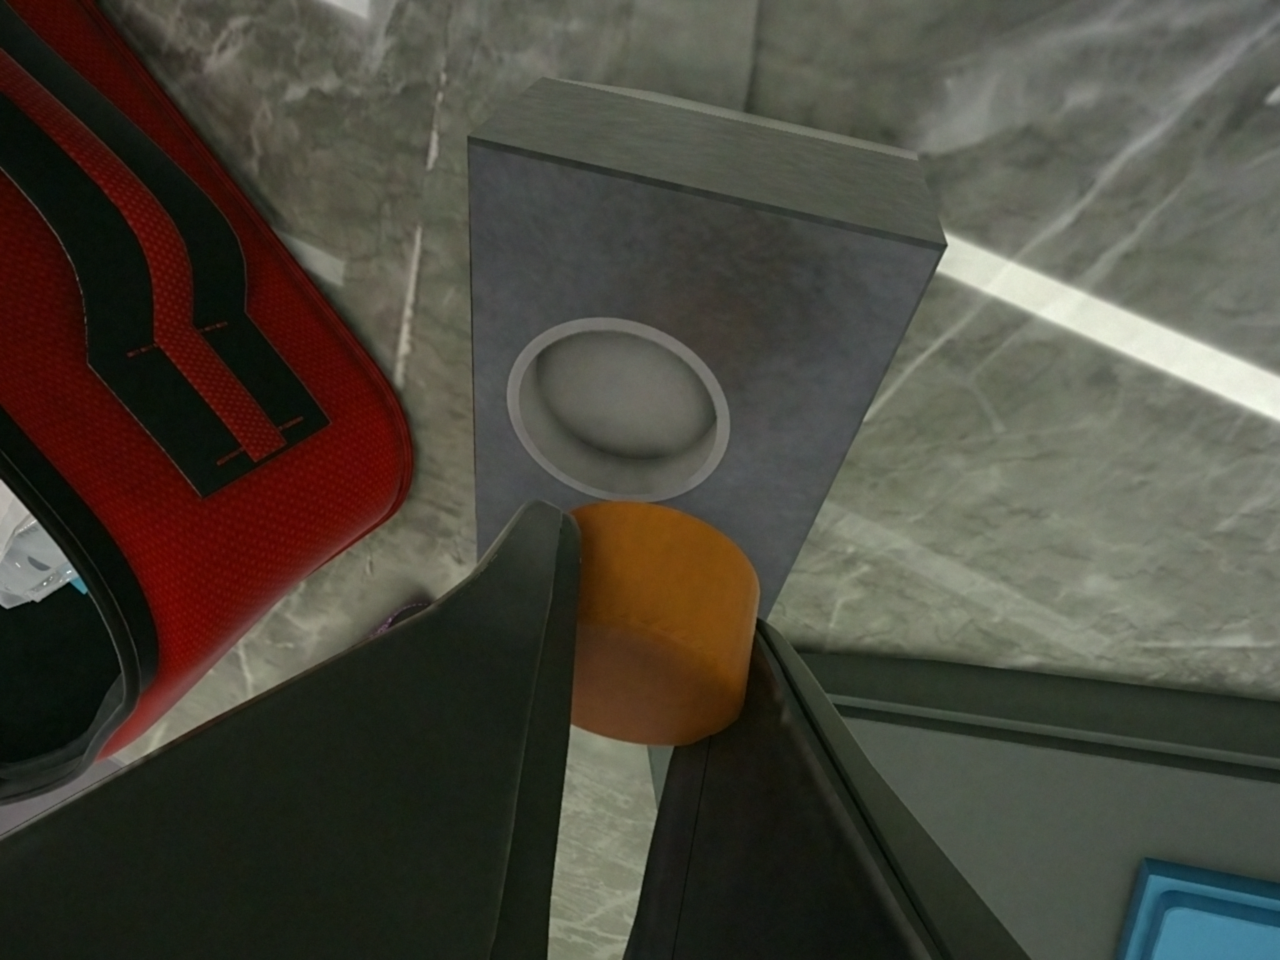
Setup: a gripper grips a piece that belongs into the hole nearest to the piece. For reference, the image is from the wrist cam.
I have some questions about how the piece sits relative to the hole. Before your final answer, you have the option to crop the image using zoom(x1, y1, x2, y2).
zoom(400, 270, 950, 820)
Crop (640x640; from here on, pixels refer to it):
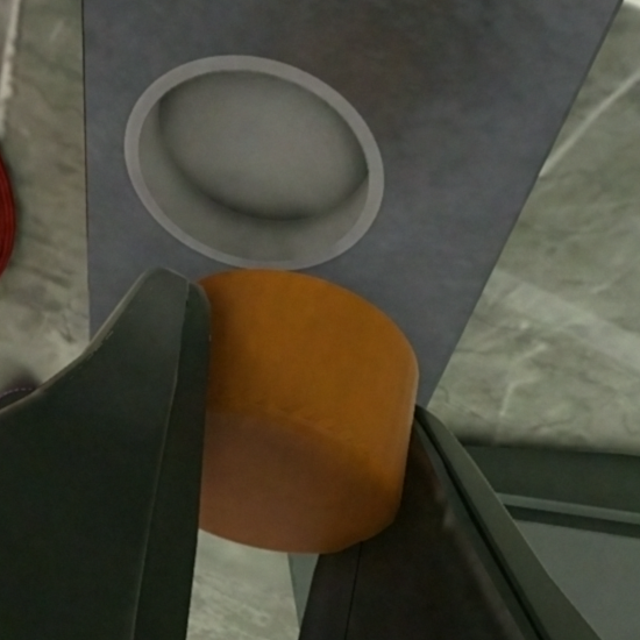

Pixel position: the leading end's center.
(287, 360)

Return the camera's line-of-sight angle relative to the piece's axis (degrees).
53.9

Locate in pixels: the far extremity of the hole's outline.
(231, 255)

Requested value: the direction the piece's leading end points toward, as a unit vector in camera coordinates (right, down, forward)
[0.22, -0.68, 0.69]

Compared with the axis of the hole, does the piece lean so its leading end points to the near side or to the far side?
near side

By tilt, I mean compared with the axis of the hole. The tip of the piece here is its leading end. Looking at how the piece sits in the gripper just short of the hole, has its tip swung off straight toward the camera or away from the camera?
Its tip has swung 2.8° toward the camera.

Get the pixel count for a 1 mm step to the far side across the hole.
5.9

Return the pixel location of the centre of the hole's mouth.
(251, 174)

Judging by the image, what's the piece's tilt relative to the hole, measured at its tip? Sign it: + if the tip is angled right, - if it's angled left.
1.6°

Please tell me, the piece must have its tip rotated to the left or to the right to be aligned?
To the left.

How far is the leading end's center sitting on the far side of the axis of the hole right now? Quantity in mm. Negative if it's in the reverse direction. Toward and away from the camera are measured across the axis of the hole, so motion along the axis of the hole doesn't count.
1.4

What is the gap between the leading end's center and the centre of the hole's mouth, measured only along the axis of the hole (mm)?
27.3
